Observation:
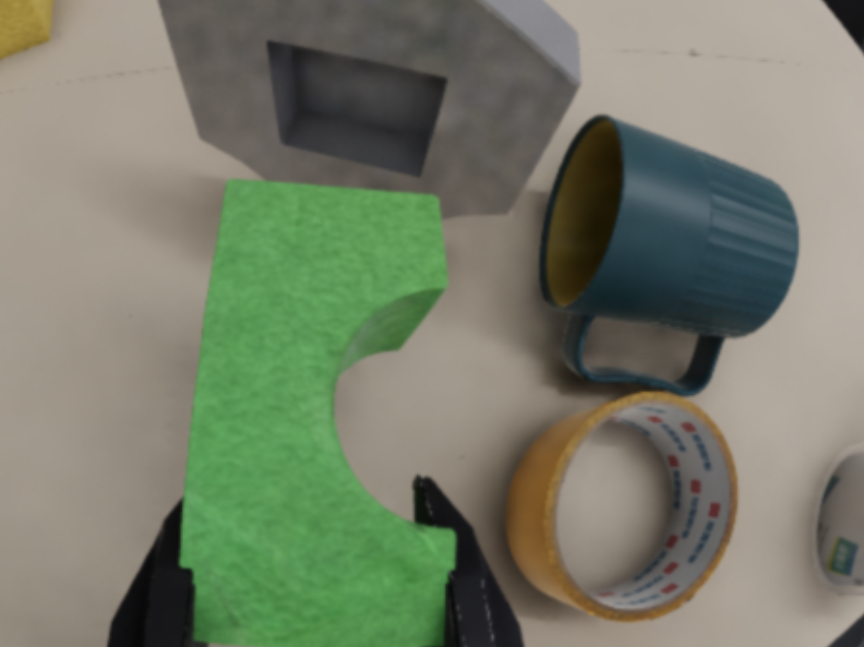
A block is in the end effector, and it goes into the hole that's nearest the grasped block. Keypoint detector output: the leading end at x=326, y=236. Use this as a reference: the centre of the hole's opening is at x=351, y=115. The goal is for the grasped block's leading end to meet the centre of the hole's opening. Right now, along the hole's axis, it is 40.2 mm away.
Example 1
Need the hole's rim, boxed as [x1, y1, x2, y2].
[266, 40, 448, 178]
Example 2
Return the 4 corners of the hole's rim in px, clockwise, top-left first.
x=266, y=40, x=448, y=78, x=421, y=178, x=279, y=143
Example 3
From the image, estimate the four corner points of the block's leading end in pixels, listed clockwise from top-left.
x=227, y=176, x=439, y=194, x=398, y=279, x=240, y=267
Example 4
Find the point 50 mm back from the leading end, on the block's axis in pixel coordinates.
x=317, y=421
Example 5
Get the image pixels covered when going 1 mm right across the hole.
3.2
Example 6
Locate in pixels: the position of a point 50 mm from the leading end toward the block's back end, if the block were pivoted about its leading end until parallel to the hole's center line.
x=267, y=413
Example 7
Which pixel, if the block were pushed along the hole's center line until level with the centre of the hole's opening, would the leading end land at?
x=362, y=124
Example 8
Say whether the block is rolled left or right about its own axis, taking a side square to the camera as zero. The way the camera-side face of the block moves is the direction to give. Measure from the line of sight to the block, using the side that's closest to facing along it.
right
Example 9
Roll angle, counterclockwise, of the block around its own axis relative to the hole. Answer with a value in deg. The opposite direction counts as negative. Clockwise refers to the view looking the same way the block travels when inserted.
-4.5
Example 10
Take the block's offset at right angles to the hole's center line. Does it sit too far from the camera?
Yes.
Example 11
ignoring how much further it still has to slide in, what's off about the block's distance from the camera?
it's too far
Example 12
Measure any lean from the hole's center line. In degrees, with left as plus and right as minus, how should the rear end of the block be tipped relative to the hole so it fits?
+13.2°
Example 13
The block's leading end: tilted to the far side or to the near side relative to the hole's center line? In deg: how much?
far side, 5.4°
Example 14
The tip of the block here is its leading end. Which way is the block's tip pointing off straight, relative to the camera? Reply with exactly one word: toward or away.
away
